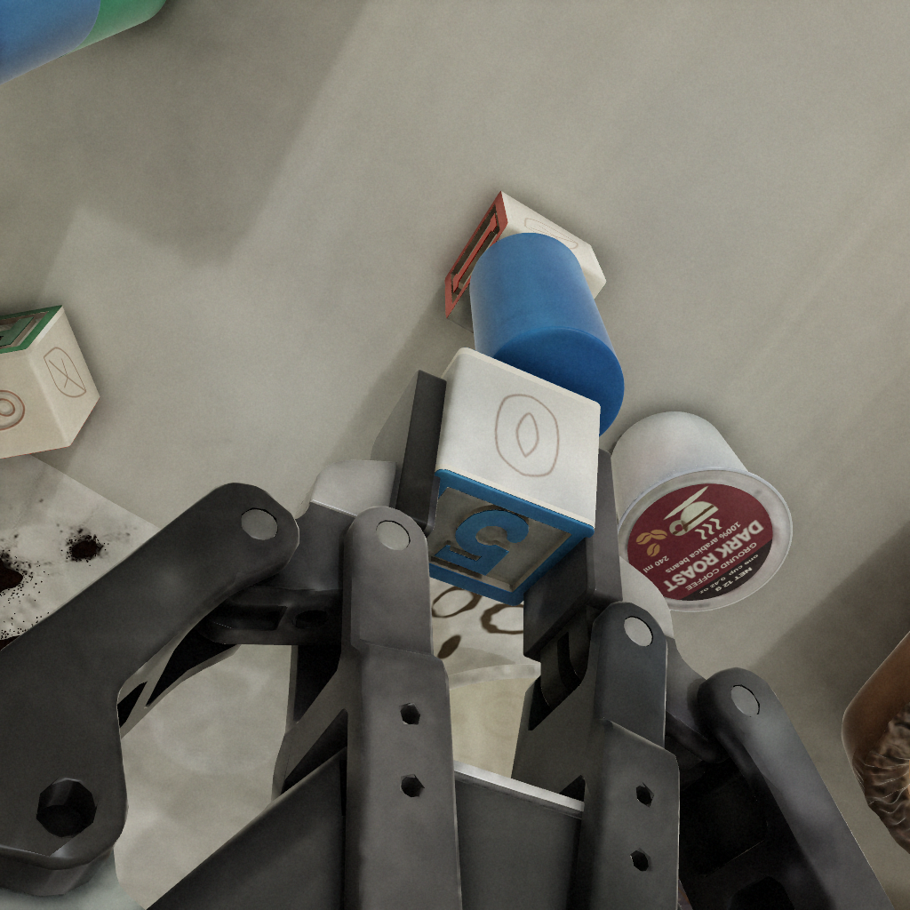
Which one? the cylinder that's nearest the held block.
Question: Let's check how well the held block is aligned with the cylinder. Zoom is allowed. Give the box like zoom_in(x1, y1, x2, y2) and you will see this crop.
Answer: zoom_in(340, 240, 730, 630)
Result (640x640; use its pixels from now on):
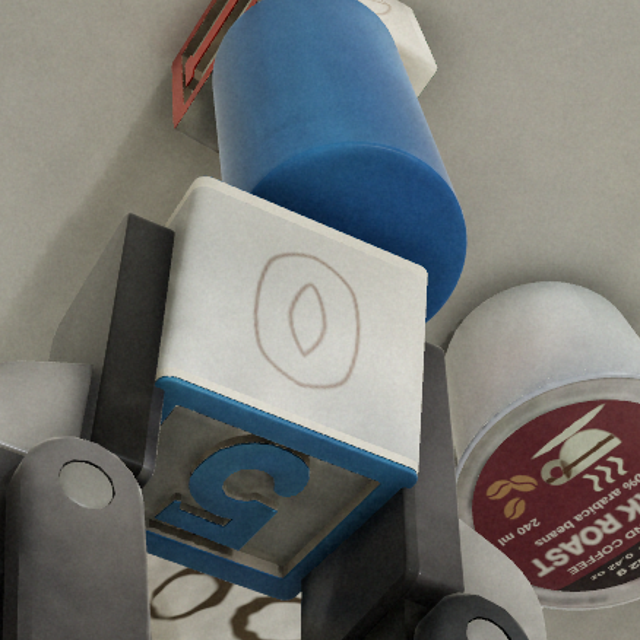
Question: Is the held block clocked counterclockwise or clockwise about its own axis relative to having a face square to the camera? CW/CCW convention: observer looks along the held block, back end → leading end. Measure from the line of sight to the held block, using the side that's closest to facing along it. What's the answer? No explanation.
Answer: clockwise
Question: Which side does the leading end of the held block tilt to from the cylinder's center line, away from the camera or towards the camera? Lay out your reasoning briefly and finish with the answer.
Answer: Leading end at (259, 298)
20 mm back along its center line: (240, 431)
If it were straight, that would be at (270, 388)
The difference has a component of 43.8 px away from the camera
At about 7.74 px/mm, that's 43.8 / 7.74 = 5.7 mm
Its back end leans asin(5.7 / 20) = 17° that way, so its leading end points towards the camera
=> towards
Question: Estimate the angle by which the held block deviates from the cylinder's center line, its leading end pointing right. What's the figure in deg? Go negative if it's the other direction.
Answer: +12
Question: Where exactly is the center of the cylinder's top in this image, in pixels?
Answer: (349, 252)
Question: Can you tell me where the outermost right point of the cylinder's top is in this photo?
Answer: (469, 230)
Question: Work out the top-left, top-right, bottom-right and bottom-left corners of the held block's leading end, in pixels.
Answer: (199, 170), (432, 270), (310, 408), (98, 324)
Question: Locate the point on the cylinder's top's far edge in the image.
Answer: (366, 353)
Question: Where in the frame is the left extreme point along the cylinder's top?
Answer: (231, 274)
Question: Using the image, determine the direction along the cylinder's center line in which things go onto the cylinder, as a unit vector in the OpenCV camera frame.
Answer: [-0.02, -0.51, 0.86]
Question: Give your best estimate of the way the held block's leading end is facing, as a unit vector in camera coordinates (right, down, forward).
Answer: [0.13, -0.75, 0.64]
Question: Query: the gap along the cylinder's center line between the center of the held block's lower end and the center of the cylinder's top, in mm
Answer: 8.7 mm
